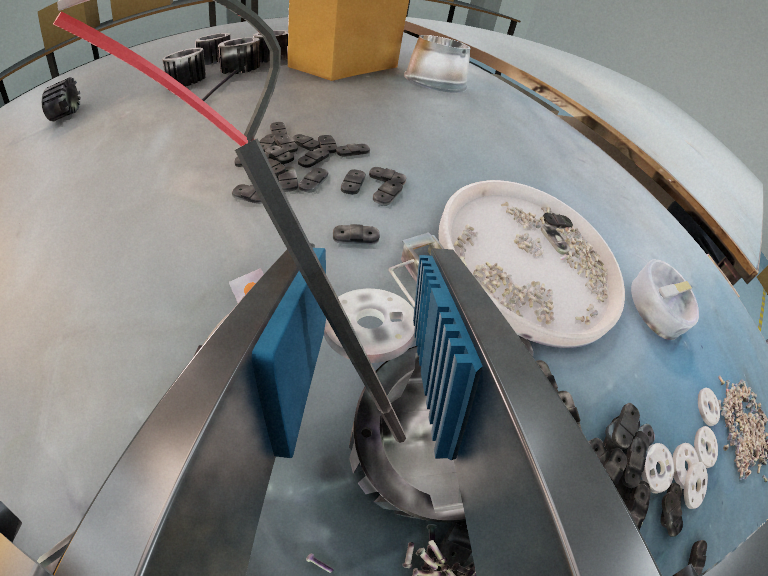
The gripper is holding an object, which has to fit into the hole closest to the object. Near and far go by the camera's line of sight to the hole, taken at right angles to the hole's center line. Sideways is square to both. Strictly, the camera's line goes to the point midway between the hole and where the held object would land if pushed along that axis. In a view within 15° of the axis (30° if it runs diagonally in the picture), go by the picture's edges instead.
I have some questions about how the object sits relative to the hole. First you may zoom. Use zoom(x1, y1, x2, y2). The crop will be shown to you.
zoom(190, 120, 640, 570)
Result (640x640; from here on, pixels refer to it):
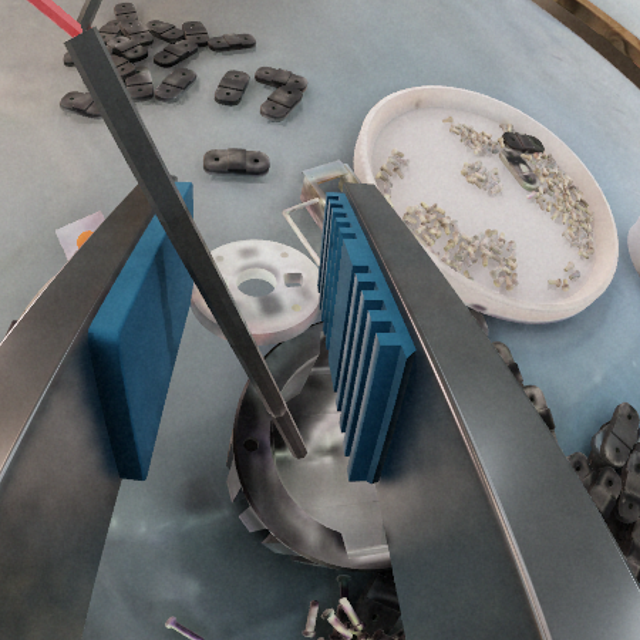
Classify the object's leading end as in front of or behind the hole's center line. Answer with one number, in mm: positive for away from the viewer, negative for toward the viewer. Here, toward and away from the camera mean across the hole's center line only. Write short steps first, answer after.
Leading end at [255, 292], hole at [372, 436]
Gap along the axis ≈ 4.6 mm
Pushed straight in, it lands at [253, 304]
Its miss has a component of 61.2 px away from the viewer
Scale that way ≈ 4.8 px/mm
Offset = 61.2 / 4.8 = 12.8 mm
=> 12.8
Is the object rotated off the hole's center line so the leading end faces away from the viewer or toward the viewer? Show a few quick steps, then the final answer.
Leading end at [255, 292]
10 mm back along its center line: [257, 253]
If it were straight, that would be at [261, 263]
The difference has a component of 8.2 px away from the viewer
At about 4.82 px/mm, that's 8.2 / 4.82 = 1.7 mm
Its tail end leans asin(1.7 / 10) = 10° that way, so its leading end points toward the viewer
=> toward
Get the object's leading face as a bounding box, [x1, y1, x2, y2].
[188, 248, 322, 345]
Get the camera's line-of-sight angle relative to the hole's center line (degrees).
23
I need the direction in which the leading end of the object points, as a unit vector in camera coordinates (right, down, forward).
[-0.05, 0.77, 0.63]
